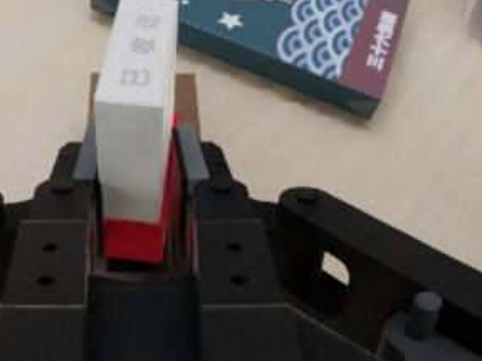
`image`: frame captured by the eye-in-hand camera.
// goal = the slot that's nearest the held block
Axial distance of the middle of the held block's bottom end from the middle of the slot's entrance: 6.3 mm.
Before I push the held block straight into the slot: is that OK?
No. Turn the held block 8° anticlockwise, as seen from its top. Then guide it straight in.
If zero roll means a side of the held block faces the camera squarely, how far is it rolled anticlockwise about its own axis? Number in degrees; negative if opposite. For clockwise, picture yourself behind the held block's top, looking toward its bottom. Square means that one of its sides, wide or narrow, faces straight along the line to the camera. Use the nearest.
-8
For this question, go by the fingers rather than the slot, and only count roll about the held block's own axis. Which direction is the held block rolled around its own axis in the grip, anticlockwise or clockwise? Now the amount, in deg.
clockwise, 8°
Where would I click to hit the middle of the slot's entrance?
(138, 213)
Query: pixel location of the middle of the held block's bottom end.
(139, 203)
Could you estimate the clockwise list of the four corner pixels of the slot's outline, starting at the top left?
(108, 160), (167, 160), (172, 272), (105, 272)
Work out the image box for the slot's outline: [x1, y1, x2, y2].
[105, 160, 172, 272]
